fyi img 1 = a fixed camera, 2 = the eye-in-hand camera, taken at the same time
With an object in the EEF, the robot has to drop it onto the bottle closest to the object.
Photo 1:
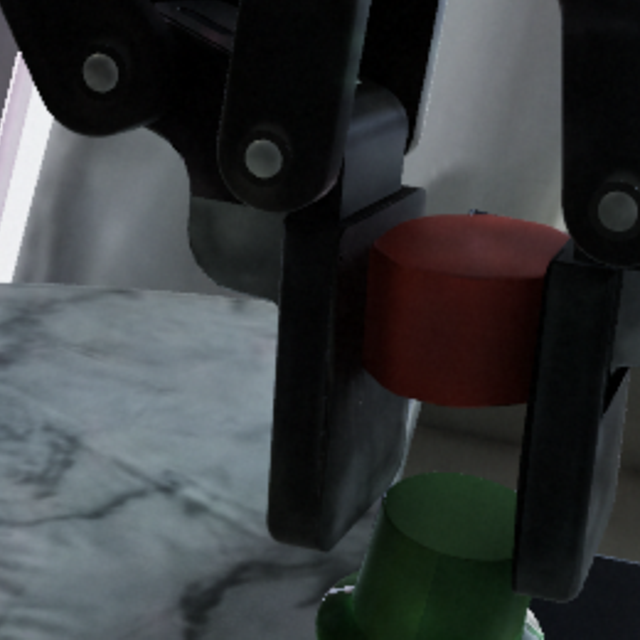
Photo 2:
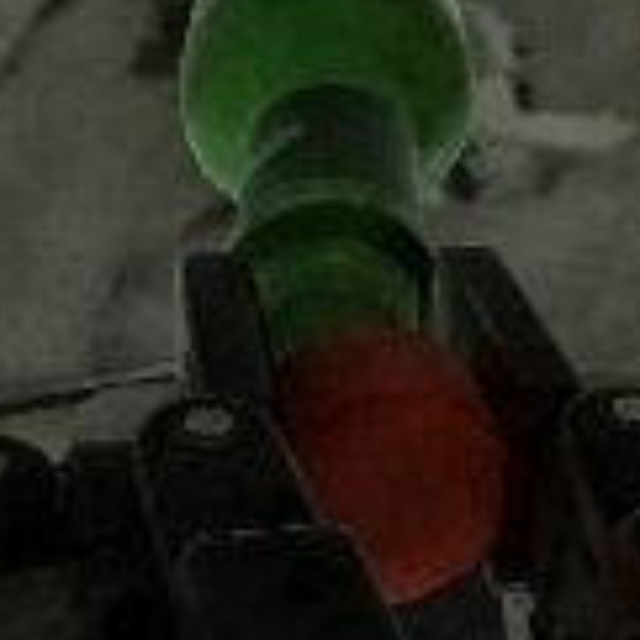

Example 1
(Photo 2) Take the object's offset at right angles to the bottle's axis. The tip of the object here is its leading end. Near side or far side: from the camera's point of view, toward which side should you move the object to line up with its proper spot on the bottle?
Far side
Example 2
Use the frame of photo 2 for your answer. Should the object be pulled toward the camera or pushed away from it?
pushed
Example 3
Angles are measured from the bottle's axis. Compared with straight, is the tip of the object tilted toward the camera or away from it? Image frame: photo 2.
The tip is tilted 6° away from the camera.
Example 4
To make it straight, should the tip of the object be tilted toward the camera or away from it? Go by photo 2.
The tip should be tilted 6° toward the camera.
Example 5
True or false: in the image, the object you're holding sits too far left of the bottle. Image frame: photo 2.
False
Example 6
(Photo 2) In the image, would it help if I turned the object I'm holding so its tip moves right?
Yes
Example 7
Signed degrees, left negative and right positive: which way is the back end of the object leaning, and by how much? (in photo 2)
+10°
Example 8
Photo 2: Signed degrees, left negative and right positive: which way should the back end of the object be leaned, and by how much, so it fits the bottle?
-10°
